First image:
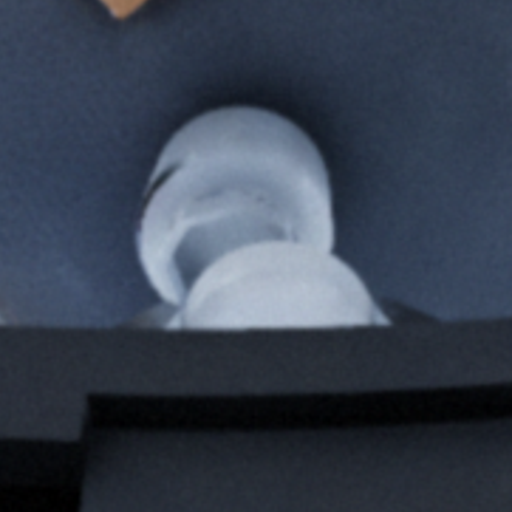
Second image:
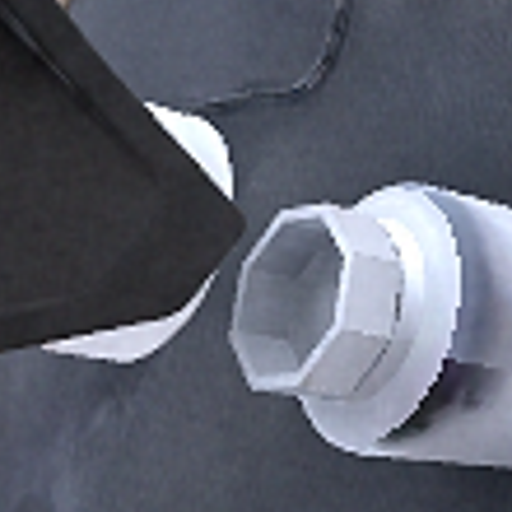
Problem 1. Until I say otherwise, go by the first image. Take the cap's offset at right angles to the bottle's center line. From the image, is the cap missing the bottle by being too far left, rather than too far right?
No
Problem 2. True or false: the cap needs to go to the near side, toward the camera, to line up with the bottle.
True
